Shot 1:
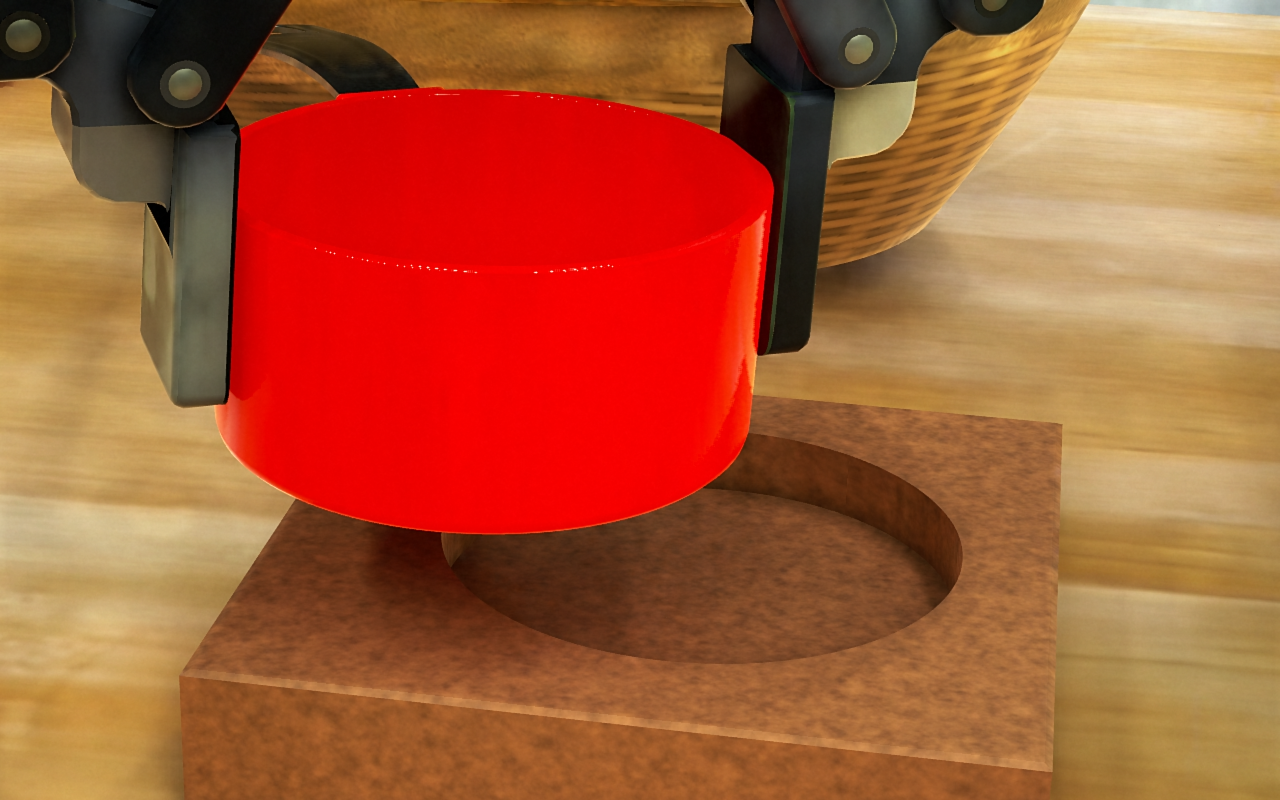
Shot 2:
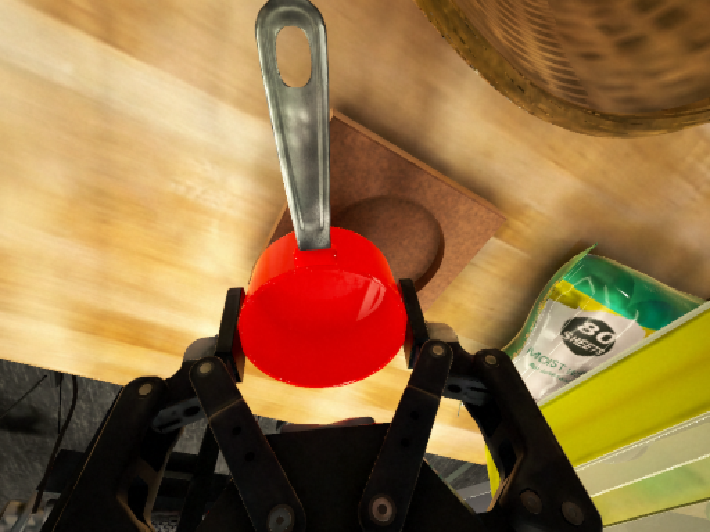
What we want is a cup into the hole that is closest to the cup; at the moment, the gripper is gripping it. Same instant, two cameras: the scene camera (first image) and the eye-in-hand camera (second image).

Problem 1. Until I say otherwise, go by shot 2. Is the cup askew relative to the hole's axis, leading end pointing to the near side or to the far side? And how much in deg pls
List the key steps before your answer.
If it were straight, the cup would be seen about 37° from end-on
It's seen about 37° from end-on
Its back end leans 37 - 37 = 0°
Answer: 0 degrees
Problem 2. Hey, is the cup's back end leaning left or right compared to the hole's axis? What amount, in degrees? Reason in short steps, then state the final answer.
Leading end at (323, 285)
30 mm back along its center line: (324, 326)
If it were straight, that would be at (323, 326)
The difference has a component of 0.9 px right
At about 2.26 px/mm, that's 0.9 / 2.26 = 0.4 mm
Its back end leans asin(0.4 / 30) = 1° that way, so its leading end points left
Answer: right, 1 degree
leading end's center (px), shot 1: (483, 422)
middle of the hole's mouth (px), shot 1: (701, 535)
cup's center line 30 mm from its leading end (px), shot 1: (488, 208)
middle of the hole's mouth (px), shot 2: (381, 256)
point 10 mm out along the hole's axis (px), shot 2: (383, 265)
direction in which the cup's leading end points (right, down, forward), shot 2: [-0.09, -0.56, 0.82]
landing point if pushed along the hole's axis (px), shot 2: (322, 261)
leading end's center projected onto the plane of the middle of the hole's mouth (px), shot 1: (482, 574)
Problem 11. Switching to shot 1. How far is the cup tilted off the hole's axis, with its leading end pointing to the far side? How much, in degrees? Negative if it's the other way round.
0
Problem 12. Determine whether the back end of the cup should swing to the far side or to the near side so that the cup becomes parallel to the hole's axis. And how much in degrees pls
0 degrees
